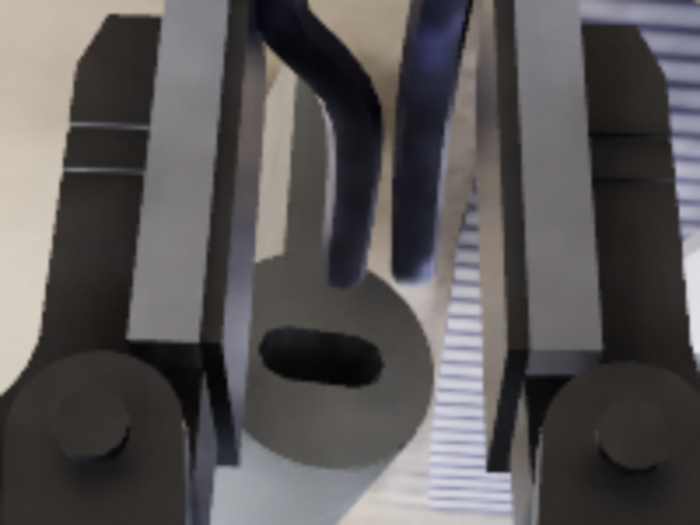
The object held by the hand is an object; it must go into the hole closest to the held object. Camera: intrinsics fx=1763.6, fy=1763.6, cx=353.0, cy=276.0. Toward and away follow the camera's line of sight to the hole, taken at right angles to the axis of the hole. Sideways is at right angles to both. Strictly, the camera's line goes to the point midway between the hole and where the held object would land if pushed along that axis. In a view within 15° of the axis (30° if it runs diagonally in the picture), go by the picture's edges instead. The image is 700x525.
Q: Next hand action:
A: Swing the object's rear end 13 deg right and 8 deg away from the camera, pivoting on its leading end. Shift the object 3.8 mm toward the camera. Then guide it straight in.
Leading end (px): [377, 279]
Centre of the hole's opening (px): [321, 357]
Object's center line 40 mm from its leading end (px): [402, 57]
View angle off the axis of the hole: 31 deg
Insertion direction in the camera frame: [-0.31, 0.46, 0.84]
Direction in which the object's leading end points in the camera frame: [-0.04, 0.48, 0.88]
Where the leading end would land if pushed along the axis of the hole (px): [339, 333]
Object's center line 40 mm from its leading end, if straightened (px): [523, 68]
